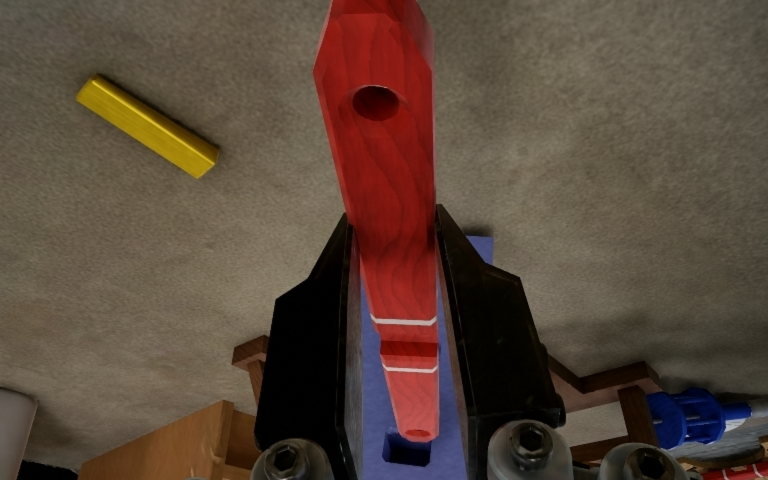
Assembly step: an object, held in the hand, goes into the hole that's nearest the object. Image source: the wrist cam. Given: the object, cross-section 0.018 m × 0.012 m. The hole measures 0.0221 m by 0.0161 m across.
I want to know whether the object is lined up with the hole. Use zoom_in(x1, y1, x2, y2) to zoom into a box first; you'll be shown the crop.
zoom_in(330, 320, 490, 480)
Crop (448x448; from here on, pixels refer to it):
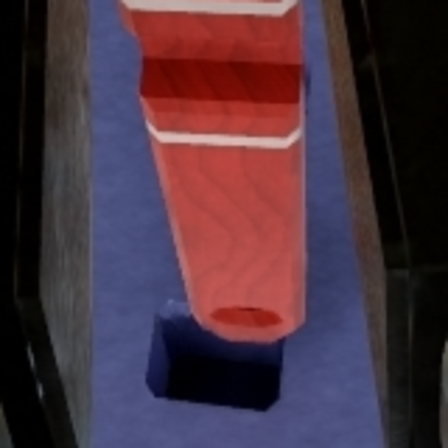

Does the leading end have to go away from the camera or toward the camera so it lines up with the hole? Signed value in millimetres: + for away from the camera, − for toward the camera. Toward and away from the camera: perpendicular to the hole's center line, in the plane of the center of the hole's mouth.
-5.8

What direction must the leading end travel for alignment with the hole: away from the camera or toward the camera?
Toward

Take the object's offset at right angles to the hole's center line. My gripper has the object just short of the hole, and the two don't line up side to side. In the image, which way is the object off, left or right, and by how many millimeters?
Right, 7.1 mm

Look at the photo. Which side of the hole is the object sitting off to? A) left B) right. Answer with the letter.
B

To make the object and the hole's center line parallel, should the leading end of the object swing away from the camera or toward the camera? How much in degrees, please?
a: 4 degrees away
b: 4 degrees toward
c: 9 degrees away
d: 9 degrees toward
b

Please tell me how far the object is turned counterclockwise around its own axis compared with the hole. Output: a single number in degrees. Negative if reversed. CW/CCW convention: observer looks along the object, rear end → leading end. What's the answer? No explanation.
3
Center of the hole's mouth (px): (216, 354)
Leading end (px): (251, 307)
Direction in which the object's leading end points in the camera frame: [0.08, 0.54, 0.84]
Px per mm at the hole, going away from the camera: 6.1
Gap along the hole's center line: 3.3 mm
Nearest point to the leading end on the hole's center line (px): (214, 348)
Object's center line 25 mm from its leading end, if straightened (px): (244, 252)
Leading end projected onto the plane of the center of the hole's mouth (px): (252, 313)
